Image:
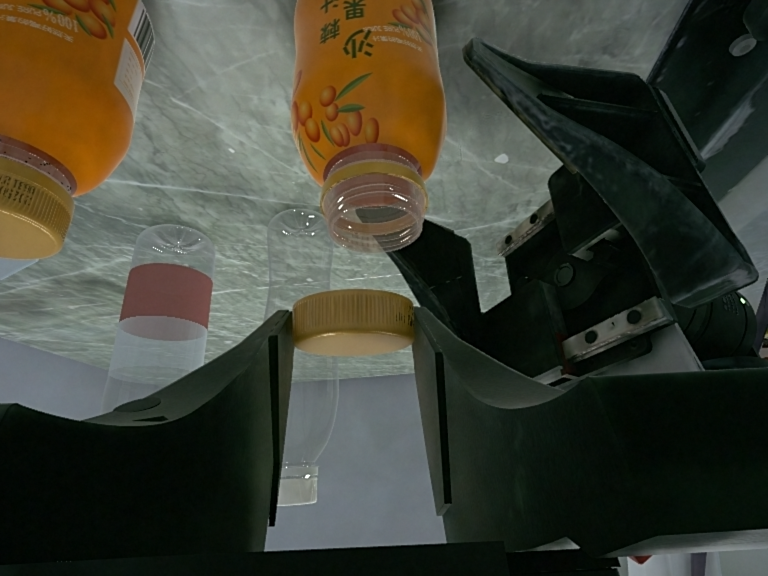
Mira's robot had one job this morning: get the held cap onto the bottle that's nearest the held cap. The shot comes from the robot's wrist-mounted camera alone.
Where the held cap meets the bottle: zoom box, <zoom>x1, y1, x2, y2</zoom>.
<zoom>240, 160, 490, 410</zoom>
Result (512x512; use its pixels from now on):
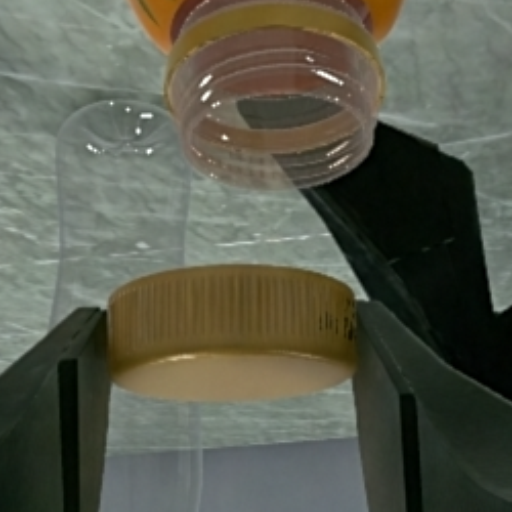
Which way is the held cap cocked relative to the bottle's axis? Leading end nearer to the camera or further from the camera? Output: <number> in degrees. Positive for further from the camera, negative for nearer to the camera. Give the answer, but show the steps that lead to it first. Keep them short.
If it were straight, the held cap would be seen about 69° from end-on
It's seen about 74° from end-on
Its tail end leans 74 - 69 = 5° further from the camera, so its leading end points nearer to the camera
Answer: -5
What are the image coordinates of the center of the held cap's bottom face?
(232, 303)
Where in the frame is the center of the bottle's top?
(277, 145)
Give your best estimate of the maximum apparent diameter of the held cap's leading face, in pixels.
248 px
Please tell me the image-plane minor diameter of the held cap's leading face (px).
70 px
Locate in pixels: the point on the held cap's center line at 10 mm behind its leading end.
(233, 363)
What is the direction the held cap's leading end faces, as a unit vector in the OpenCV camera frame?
[-0.04, -0.94, 0.33]
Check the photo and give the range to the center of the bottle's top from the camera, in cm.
15.7 cm
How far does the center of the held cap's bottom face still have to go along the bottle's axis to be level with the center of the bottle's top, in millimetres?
29.7 mm
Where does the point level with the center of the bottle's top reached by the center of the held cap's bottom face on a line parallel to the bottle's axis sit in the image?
(228, 148)
